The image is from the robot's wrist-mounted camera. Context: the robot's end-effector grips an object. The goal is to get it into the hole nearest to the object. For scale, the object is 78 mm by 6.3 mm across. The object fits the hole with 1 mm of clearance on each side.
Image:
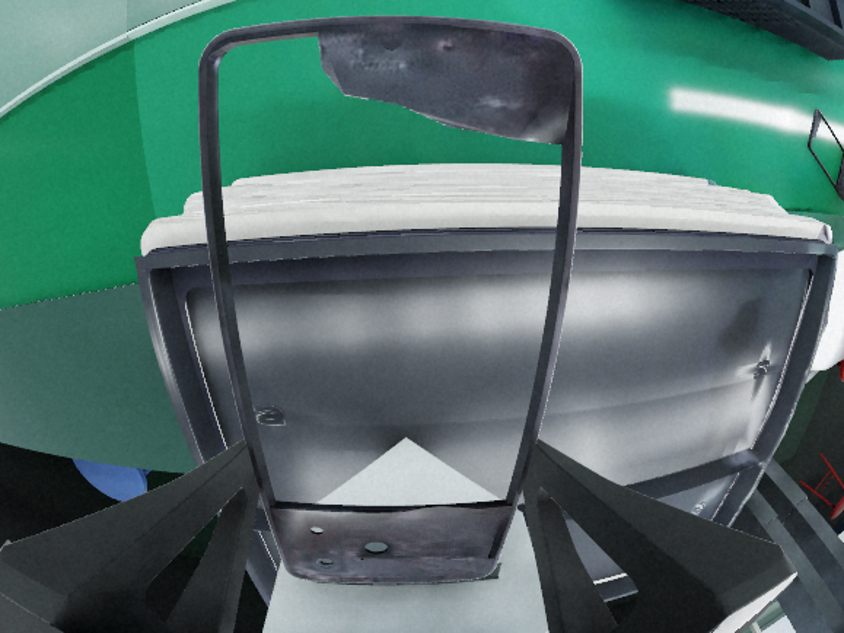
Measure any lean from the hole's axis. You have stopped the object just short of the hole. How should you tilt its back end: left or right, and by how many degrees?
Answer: Left, 3.0°
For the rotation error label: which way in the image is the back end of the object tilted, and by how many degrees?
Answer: Right, 3.0°
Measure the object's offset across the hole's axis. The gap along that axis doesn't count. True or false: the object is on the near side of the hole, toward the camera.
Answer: True
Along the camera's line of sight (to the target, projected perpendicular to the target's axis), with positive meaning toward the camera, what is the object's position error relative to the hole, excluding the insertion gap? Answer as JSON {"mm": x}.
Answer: {"mm": 6}
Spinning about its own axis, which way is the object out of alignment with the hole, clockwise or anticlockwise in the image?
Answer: It's out anticlockwise.
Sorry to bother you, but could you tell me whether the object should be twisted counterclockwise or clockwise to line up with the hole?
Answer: Clockwise
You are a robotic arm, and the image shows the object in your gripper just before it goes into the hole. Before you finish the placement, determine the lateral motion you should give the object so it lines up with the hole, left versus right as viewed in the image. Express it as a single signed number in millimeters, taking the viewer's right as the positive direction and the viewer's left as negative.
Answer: +7 mm
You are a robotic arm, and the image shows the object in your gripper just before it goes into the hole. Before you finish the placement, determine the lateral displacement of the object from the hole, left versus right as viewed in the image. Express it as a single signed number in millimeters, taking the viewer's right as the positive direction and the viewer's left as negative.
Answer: -7 mm
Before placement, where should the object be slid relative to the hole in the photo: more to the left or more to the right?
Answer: It should be slid more to the right.
